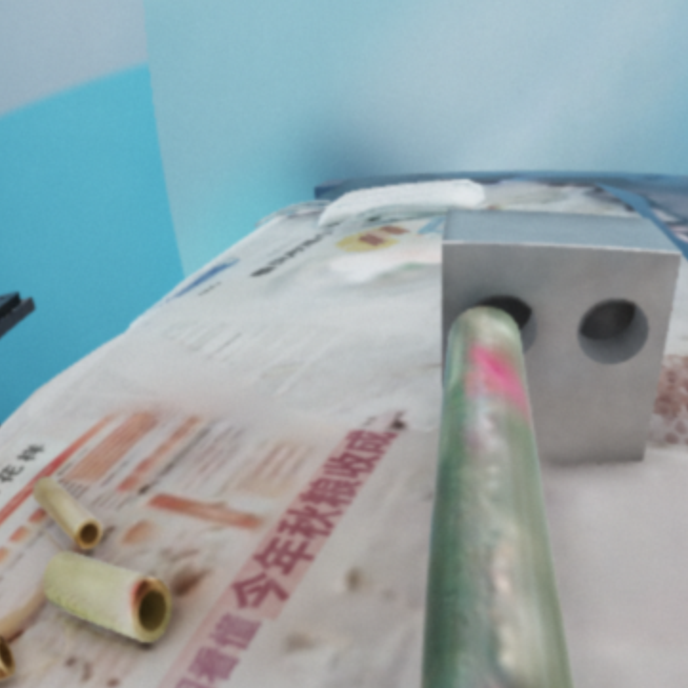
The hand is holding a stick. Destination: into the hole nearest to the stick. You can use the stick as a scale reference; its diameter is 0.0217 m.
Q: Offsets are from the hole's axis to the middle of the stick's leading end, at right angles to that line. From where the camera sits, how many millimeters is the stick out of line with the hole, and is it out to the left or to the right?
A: 5.1 mm, to the left
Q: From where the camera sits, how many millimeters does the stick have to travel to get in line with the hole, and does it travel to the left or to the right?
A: 5.1 mm, to the right
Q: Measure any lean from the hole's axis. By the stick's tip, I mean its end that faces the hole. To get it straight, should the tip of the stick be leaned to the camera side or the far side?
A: Lean it 3° to the camera side.
